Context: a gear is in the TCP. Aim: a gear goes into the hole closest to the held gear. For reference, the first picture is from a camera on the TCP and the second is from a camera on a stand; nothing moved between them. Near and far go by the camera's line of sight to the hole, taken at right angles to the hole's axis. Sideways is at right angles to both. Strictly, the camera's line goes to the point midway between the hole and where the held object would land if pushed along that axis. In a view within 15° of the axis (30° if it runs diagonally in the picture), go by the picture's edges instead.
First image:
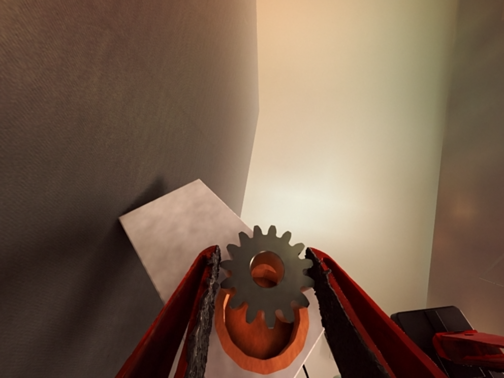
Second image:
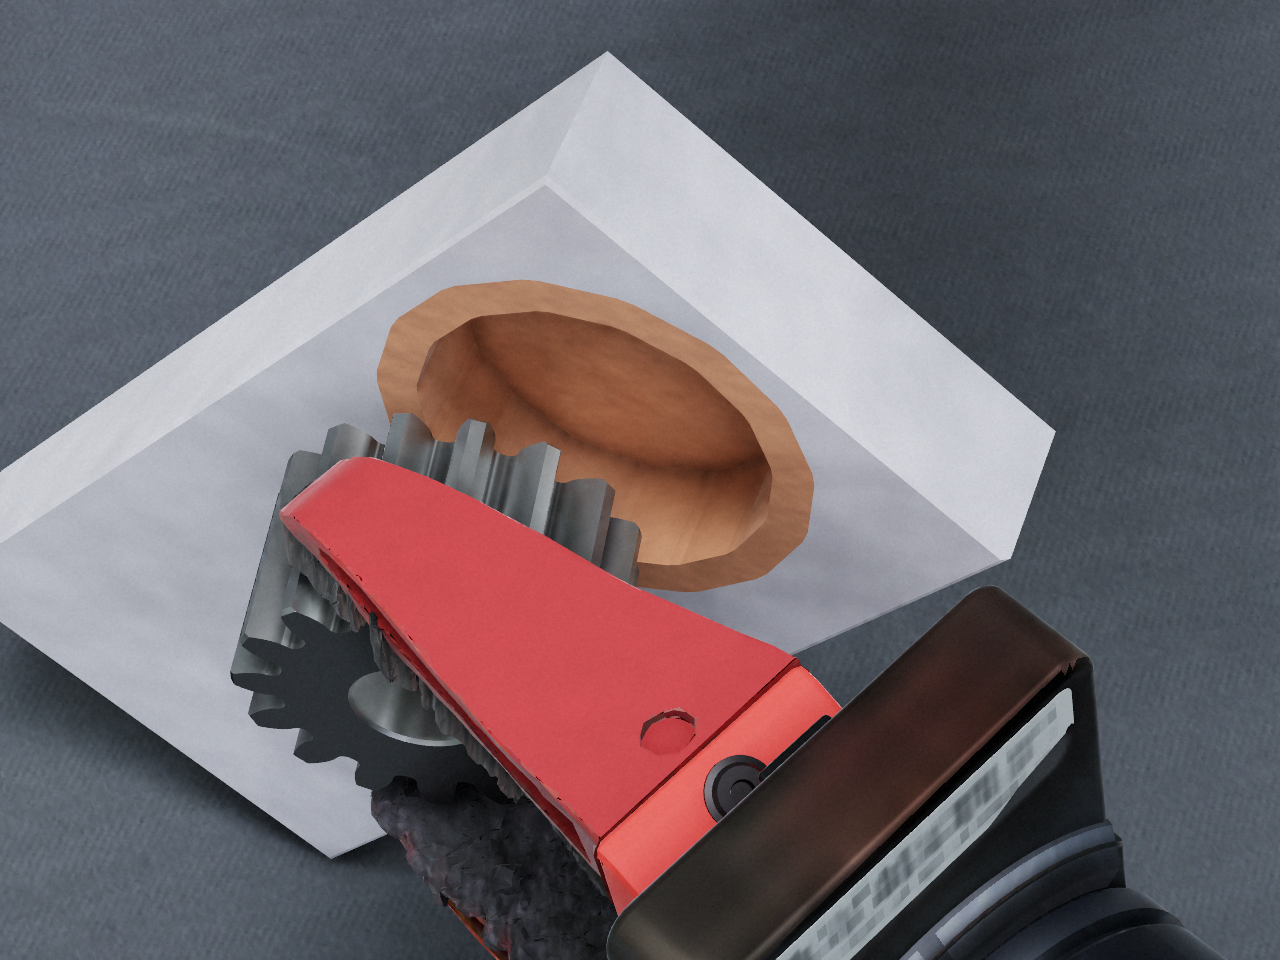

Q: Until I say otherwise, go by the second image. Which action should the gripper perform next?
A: Tilt the gear's tail end 10.3° left, pivoting on its leading end. Shift the gear 10 mm right and 5 mm closer to the camera. Then guide it straight in.
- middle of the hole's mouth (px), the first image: (261, 307)
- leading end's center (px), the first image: (263, 278)
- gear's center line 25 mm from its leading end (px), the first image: (267, 268)
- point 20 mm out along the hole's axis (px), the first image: (266, 297)
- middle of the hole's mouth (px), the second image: (593, 442)
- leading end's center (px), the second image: (461, 522)
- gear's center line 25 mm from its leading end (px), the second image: (418, 706)
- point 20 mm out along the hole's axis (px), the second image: (533, 573)
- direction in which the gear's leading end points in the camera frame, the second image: [0.16, -0.81, 0.57]
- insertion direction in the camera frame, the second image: [0.33, -0.75, 0.58]
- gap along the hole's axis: 15 mm
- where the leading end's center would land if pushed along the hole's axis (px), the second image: (506, 427)
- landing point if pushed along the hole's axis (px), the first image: (261, 286)
